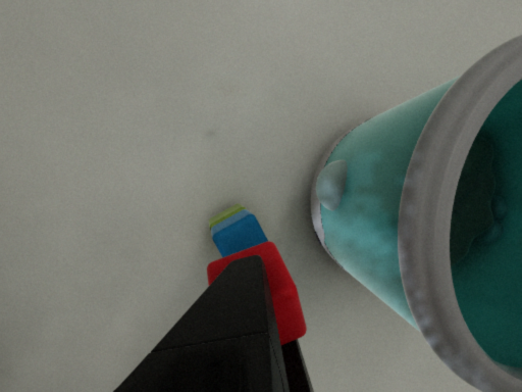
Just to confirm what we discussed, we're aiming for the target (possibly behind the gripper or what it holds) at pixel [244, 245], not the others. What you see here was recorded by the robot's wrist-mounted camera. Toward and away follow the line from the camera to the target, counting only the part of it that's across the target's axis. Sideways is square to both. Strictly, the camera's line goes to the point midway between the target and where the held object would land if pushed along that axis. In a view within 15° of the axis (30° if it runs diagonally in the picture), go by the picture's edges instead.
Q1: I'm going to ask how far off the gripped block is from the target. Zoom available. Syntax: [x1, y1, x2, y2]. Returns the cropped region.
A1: [160, 190, 340, 370]
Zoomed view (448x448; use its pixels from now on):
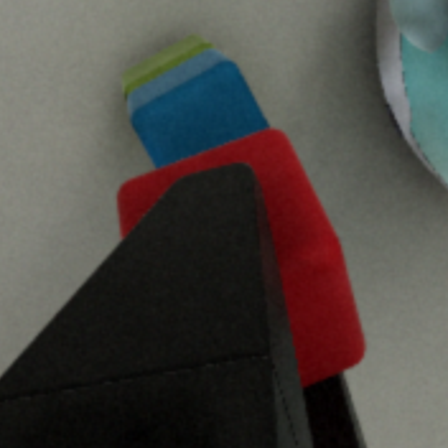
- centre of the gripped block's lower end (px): (218, 204)
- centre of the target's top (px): (210, 139)
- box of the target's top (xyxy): [130, 60, 285, 218]
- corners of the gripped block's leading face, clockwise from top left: (112, 178), (278, 117), (309, 227), (162, 284)
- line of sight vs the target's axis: 17.4°
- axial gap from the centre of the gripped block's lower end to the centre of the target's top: 38.2 mm
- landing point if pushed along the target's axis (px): (187, 141)
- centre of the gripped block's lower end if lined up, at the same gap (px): (248, 201)
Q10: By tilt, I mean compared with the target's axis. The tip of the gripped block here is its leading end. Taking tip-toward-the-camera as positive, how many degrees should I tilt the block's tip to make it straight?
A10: -21.4 degrees
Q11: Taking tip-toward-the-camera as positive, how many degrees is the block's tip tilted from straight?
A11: 21.4 degrees
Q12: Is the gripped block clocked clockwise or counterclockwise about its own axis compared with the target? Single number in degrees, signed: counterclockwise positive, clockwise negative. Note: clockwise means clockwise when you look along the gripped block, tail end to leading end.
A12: -8.2
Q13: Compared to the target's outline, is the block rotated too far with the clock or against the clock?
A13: with
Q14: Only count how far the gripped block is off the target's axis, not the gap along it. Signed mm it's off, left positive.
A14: 4.4 mm
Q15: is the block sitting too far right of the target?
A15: no
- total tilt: 22.6°
